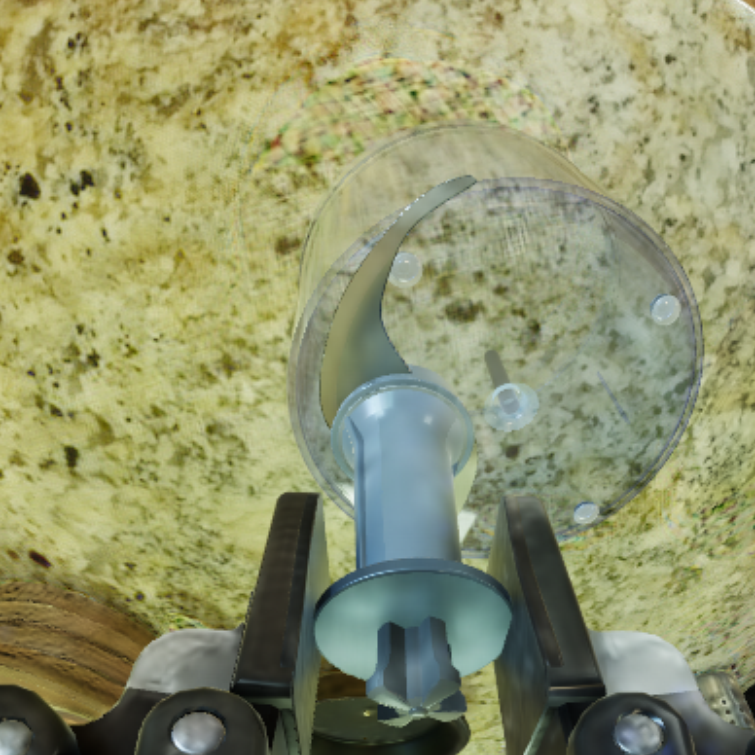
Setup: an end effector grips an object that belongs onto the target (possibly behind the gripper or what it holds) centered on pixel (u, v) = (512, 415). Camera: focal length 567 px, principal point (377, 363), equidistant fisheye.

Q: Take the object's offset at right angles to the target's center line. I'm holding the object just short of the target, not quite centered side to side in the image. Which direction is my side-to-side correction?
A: Rightward.
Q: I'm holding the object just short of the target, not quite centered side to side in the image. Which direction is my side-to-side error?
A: Leftward.
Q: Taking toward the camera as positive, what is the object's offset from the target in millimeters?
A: 20.6 mm
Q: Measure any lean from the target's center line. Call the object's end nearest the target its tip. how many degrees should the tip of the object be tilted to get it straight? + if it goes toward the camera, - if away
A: +2°
